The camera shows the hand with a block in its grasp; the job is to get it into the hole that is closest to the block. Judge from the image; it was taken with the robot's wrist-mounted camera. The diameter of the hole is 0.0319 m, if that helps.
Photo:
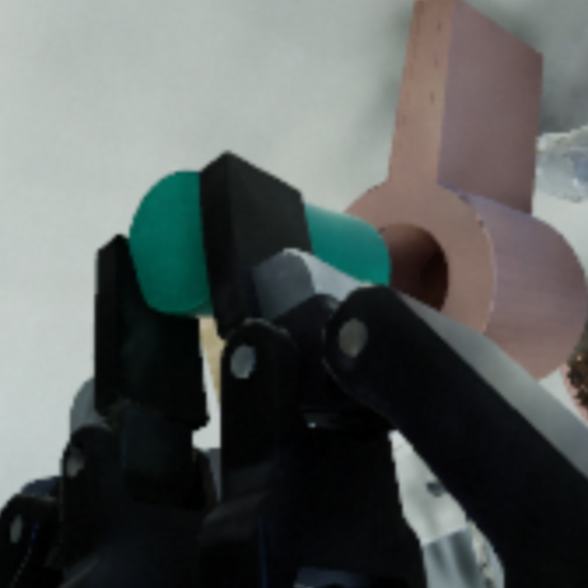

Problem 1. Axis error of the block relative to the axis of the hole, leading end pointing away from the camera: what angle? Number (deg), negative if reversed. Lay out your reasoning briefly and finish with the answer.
Leading end at [341, 270]
50 mm back along its center line: [212, 247]
If it were straight, that would be at [192, 244]
The difference has a component of 18.9 px nearer to the camera
At about 3.16 px/mm, that's 18.9 / 3.16 = 6.0 mm
Its tail end leans asin(6.0 / 50) = 7° that way, so its leading end points further from the camera
Final answer: 7
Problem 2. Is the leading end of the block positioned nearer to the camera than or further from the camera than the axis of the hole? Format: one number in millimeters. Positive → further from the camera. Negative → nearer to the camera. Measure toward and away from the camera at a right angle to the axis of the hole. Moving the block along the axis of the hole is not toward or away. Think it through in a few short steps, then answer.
Leading end at [341, 270], hole at [397, 279]
Gap along the axis ≈ 25.1 mm
Pushed straight in, it lands at [398, 281]
Its miss has a component of 1.1 px nearer to the camera
Scale that way ≈ 3.05 px/mm
Offset = 1.1 / 3.05 = 0.4 mm
Final answer: -0.4
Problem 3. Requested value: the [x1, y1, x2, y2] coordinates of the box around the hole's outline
[351, 222, 448, 337]
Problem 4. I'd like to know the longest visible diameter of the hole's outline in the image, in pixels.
115 px
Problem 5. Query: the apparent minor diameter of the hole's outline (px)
97 px
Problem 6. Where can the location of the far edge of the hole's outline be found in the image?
[352, 271]
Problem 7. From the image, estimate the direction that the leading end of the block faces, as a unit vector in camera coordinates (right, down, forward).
[0.62, 0.16, 0.76]
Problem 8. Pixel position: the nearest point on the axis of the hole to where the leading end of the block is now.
[341, 269]
